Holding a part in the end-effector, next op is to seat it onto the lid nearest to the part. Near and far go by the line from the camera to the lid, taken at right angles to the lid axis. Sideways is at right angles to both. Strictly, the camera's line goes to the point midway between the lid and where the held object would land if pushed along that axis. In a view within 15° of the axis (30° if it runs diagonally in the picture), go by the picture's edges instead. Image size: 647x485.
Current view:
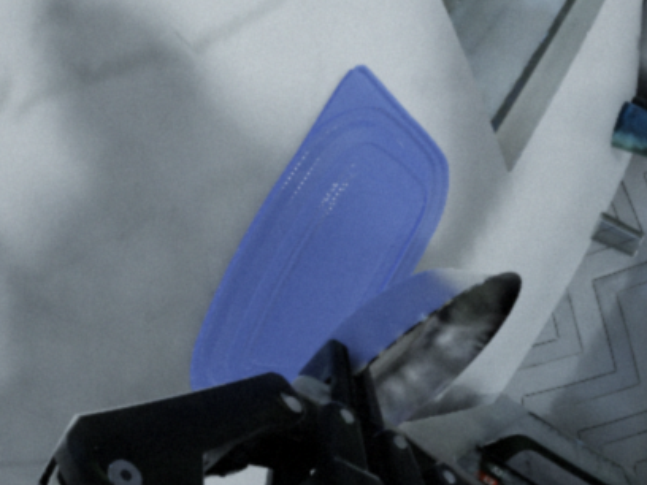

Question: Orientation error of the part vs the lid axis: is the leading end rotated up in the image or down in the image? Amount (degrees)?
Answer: 11 deg up

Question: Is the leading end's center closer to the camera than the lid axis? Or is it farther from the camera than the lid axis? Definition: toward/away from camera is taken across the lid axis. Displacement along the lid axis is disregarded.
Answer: farther

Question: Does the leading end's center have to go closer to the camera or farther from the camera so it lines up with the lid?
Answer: closer

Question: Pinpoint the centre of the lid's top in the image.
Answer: [337, 283]

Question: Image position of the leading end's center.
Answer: [379, 340]

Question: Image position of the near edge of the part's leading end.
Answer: [342, 316]

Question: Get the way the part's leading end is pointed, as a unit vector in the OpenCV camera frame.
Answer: [-0.62, -0.57, 0.54]

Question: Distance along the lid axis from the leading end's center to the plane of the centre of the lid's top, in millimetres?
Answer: 23 mm

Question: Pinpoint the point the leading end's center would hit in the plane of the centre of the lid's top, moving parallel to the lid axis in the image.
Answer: [348, 315]

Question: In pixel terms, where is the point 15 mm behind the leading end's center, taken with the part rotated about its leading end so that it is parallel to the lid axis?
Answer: [402, 357]
